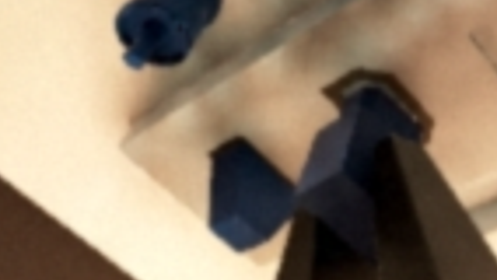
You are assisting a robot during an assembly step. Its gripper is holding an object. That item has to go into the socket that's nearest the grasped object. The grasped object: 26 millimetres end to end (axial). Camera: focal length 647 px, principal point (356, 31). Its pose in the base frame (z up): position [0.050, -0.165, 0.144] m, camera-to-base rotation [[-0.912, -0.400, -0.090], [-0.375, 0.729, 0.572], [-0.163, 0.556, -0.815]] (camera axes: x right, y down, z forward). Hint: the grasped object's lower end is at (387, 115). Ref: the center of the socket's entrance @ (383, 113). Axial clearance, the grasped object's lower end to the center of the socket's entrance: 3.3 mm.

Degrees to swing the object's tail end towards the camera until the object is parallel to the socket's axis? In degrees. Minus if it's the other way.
1
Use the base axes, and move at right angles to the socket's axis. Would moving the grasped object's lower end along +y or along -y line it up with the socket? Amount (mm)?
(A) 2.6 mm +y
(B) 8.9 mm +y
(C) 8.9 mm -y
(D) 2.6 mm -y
A
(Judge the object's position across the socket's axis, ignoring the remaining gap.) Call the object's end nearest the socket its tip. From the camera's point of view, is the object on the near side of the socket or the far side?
The near side.
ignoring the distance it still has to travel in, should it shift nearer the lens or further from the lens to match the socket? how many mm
further from the lens, 2.4 mm
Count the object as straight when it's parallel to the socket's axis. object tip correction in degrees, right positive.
-2
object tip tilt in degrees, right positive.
2
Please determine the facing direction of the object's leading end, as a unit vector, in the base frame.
[-0.03, -0.03, -1.00]
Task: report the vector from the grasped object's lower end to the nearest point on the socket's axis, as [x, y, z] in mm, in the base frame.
[0.1, 2.6, 0.0]
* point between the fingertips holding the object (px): (362, 161)
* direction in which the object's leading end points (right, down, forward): [0.21, -0.56, 0.80]
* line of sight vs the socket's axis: 42 deg
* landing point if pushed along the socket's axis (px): (389, 105)
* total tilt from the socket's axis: 3 deg
